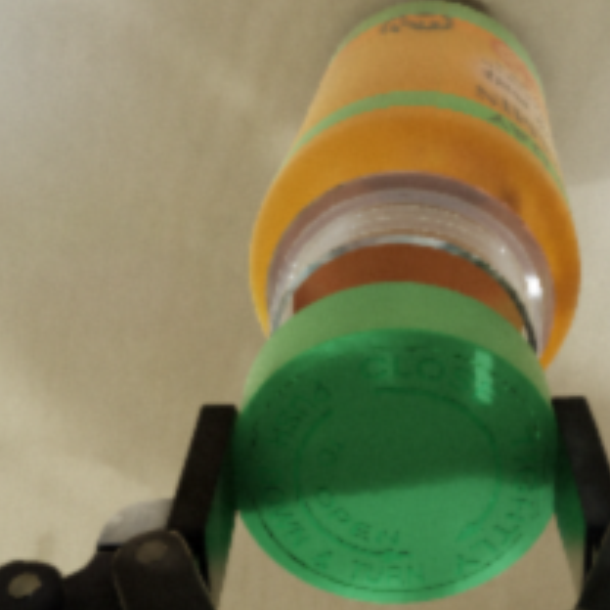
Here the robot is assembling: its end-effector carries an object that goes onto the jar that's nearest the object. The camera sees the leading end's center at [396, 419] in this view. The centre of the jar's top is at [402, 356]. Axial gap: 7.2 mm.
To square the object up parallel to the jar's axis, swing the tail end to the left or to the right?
left

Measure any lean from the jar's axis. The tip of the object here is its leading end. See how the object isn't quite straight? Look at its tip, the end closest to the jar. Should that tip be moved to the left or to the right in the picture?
Right

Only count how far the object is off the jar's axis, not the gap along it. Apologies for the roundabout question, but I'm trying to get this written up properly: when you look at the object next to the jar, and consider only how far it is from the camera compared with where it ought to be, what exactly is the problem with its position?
It's too far from the camera

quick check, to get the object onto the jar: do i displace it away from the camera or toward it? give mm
toward the camera, 11.9 mm

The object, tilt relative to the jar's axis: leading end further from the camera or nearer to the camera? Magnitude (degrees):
1 degree further
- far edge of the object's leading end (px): [383, 541]
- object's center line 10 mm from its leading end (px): [397, 448]
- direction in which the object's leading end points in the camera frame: [-0.02, -0.34, 0.94]
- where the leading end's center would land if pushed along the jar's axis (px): [398, 399]
